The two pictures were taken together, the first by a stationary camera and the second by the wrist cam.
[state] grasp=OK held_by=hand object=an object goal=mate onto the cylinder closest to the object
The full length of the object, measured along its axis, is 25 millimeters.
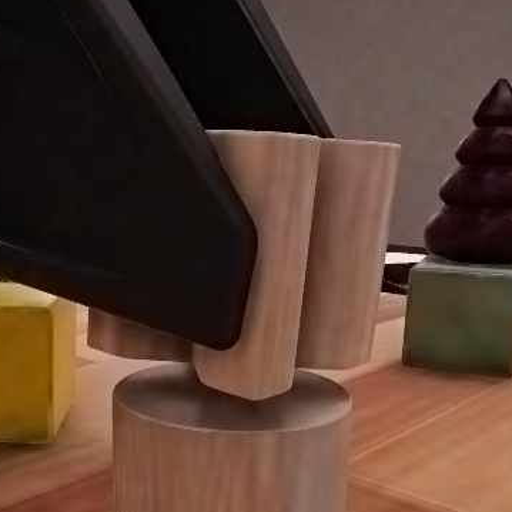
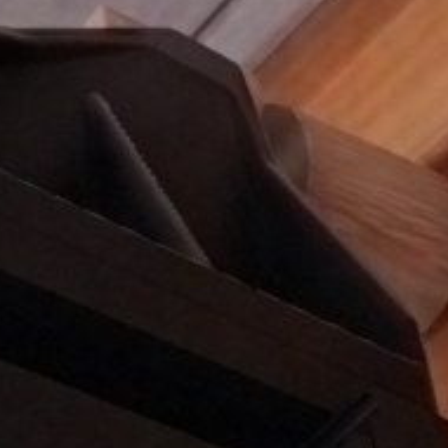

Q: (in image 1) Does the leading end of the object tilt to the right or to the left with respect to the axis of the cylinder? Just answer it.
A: left
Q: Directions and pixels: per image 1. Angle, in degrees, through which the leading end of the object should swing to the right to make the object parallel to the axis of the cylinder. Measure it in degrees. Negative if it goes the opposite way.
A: +3
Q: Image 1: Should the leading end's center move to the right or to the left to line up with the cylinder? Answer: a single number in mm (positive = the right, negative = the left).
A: +0.3
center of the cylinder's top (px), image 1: [231, 389]
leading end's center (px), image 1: [229, 354]
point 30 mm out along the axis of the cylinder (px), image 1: [239, 126]
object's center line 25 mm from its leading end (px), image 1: [250, 134]
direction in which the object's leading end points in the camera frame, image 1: [-0.07, 0.96, 0.26]
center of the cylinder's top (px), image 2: [243, 198]
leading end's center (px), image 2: [219, 192]
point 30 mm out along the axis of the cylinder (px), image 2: [56, 126]
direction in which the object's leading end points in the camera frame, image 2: [0.79, 0.32, 0.52]
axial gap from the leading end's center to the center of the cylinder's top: 4.2 mm
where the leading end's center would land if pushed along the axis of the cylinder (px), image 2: [243, 201]
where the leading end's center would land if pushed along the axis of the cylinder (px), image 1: [228, 388]
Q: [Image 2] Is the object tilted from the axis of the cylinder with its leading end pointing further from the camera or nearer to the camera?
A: nearer
